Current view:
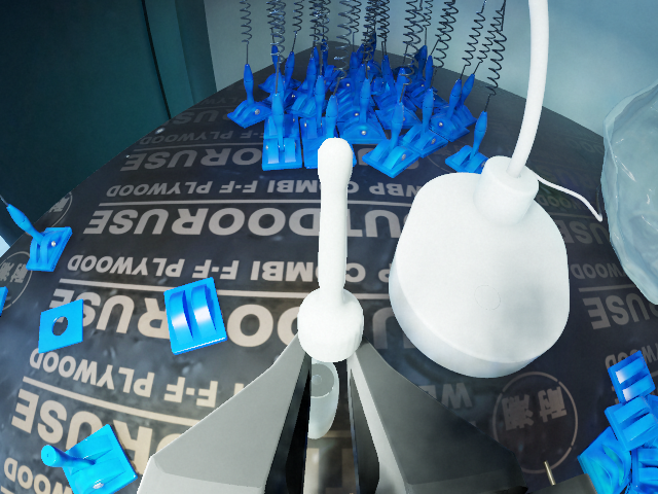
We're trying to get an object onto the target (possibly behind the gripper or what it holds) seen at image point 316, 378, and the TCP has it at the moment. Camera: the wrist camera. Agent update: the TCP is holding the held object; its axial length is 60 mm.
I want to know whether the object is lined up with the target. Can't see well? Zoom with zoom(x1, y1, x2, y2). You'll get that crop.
zoom(260, 270, 420, 430)
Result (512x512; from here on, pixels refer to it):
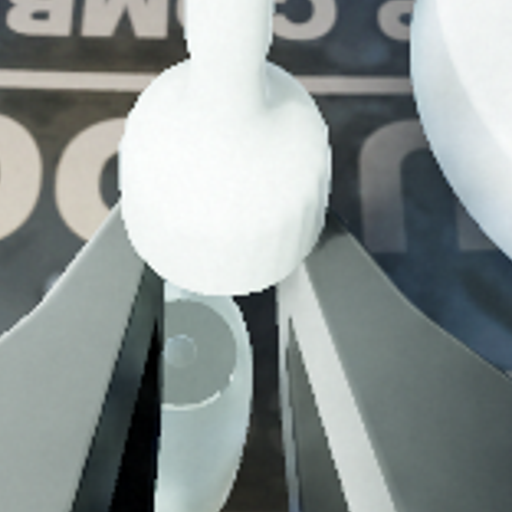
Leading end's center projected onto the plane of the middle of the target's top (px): (215,322)
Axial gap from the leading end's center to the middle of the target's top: 0.0351 m
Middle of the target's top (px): (179,347)

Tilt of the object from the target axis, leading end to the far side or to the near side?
Near side

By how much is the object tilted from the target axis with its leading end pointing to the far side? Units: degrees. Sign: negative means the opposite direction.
-2
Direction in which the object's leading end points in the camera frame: [-0.01, 0.65, 0.76]
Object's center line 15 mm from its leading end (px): (226,117)

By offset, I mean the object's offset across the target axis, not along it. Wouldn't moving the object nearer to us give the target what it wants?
Yes

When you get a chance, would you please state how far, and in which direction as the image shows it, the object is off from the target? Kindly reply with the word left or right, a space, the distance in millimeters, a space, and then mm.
right 4.1 mm

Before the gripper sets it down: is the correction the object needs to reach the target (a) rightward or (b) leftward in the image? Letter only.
b
